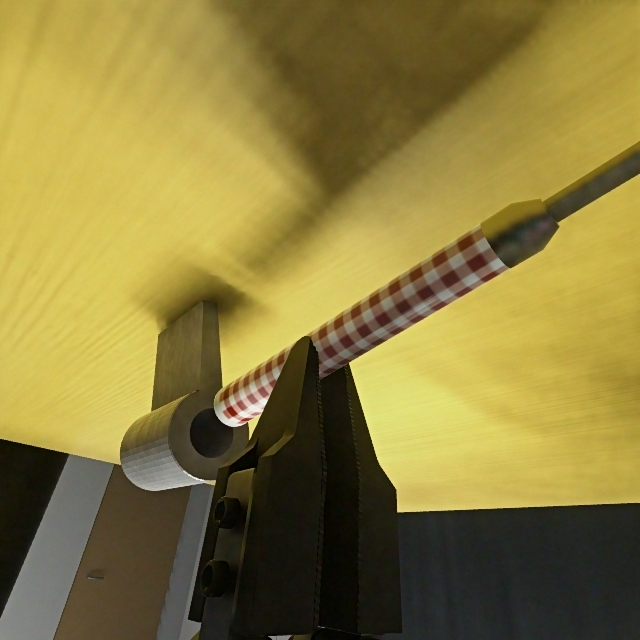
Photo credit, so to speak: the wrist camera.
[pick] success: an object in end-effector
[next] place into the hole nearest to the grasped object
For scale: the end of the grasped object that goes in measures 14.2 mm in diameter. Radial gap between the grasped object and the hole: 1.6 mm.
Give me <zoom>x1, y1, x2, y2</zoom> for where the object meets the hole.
<zoom>140, 320, 300, 480</zoom>
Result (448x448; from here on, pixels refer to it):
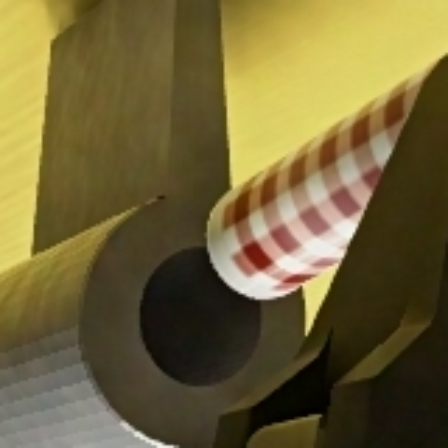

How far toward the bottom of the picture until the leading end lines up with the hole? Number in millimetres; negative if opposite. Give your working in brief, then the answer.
Leading end at x=251, y=246, hole at x=203, y=315
Gap along the axis ≈ 12.2 mm
Pushed straight in, it lands at x=200, y=266
Its miss has a component of 47.2 px toward the top of the picture
Scale that way ≈ 7.88 px/mm
Offset = 47.2 / 7.88 = 6.0 mm
Final answer: 6.0

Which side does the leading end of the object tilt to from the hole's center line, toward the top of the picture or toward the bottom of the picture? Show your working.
Leading end at x=251, y=246
20 mm back along its center line: x=345, y=188
If it were straight, that would be at x=350, y=209
The difference has a component of 21.1 px toward the top of the picture
At about 9.07 px/mm, that's 21.1 / 9.07 = 2.3 mm
Its rear end leans asin(2.3 / 20) = 7° that way, so its leading end points toward the bottom of the picture
Final answer: Down

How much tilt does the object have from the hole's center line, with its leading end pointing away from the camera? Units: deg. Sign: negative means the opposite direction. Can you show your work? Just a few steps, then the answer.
Leading end at x=251, y=246
20 mm back along its center line: x=345, y=188
If it were straight, that would be at x=350, y=209
The difference has a component of 1.6 px further from the camera
At about 7.07 px/mm, that's 1.6 / 7.07 = 0.2 mm
Its rear end leans asin(0.2 / 20) = 1° that way, so its leading end points nearer to the camera
Final answer: -1

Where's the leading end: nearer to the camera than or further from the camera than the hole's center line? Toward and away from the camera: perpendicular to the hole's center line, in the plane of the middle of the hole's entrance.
Further

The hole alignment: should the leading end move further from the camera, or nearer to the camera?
Nearer
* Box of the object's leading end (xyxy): [200, 193, 299, 302]
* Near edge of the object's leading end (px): x=204, y=262
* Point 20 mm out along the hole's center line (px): x=292, y=286
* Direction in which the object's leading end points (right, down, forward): [-0.66, 0.46, 0.59]
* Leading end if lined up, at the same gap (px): x=255, y=298
